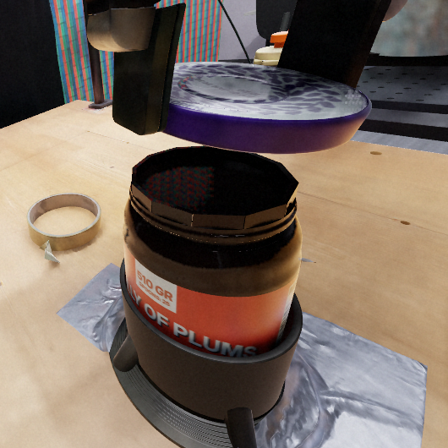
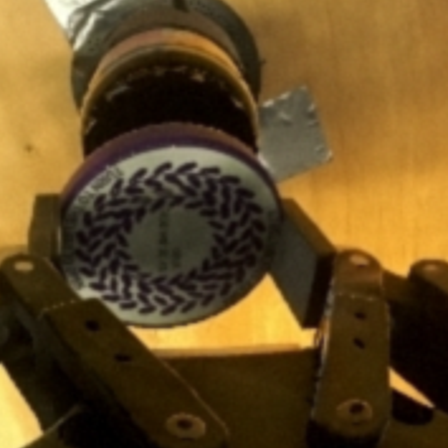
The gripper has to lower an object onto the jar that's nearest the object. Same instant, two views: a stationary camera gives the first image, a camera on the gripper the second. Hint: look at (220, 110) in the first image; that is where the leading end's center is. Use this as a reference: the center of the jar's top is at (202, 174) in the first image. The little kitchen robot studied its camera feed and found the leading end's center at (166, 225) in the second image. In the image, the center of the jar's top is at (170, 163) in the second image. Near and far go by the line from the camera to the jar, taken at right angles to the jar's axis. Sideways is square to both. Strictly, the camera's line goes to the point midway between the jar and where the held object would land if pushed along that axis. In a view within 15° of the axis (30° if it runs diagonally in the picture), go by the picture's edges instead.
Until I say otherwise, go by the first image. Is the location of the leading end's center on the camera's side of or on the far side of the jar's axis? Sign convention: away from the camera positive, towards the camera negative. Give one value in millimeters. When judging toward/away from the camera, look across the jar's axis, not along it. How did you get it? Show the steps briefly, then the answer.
The first image: leading end at (220, 110), jar at (202, 174)
The second image: leading end at (166, 225), jar at (170, 163)
Let g be the gap along the axis, d the offset away from the first image's camera, and s the offset to the right in the first image
s ≈ 4.3 mm
In the first image it looks 24.0 mm out along the axis: 0.86 g + 0.5 d - 0.01 s = 24.0
In the second image it looks 17.8 mm out along the axis: 0.35 g - 0.59 d + 0.73 s = 17.8
Solving: g = 31.5 mm, d = -6.1 mm
Final answer: -6.1
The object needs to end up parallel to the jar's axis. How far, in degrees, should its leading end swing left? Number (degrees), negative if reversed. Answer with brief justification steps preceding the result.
Leading end at (220, 110)
10 mm back along its center line: (230, 83)
If it were straight, that would be at (223, 83)
The difference has a component of 7.5 px right
At about 3.59 px/mm, that's 7.5 / 3.59 = 2.1 mm
Its rear end leans asin(2.1 / 10) = 12° that way, so its leading end points left
Final answer: -12
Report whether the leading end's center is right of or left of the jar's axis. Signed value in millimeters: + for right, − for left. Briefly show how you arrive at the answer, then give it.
Leading end at (220, 110), jar at (202, 174)
Gap along the axis ≈ 31.3 mm
Pushed straight on, it lands at (214, 182)
Its miss has a component of 12.3 px right
Scale that way ≈ 2.85 px/mm
Offset = 12.3 / 2.85 = 4.3 mm
Final answer: +4.3
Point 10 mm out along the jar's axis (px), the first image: (204, 154)
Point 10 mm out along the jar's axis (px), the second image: (170, 174)
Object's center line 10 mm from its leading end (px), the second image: (171, 246)
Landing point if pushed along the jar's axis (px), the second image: (165, 183)
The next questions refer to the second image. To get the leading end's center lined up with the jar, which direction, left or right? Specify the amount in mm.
Right, 1.8 mm
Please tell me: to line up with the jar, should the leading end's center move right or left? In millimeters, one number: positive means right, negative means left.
+1.8
